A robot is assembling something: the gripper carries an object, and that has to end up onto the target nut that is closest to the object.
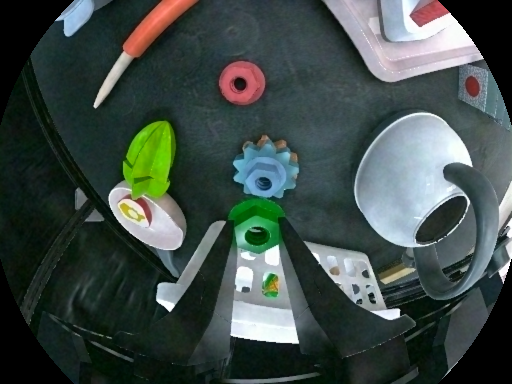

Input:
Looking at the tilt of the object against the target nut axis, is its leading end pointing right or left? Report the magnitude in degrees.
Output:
Left, 8°

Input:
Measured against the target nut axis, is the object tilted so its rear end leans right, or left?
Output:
Right

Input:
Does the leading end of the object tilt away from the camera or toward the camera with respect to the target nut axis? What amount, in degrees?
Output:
Away, 15°

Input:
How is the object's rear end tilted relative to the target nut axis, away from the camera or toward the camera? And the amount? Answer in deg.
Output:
Toward, 15°
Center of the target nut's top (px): x=263, y=184
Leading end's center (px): x=256, y=223
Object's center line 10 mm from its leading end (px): x=257, y=233
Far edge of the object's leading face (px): x=253, y=244
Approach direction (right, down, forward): [0.14, -0.64, 0.76]
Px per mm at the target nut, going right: 1.4
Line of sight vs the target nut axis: 38°
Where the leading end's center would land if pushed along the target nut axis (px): x=263, y=184
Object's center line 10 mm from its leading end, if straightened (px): x=254, y=236
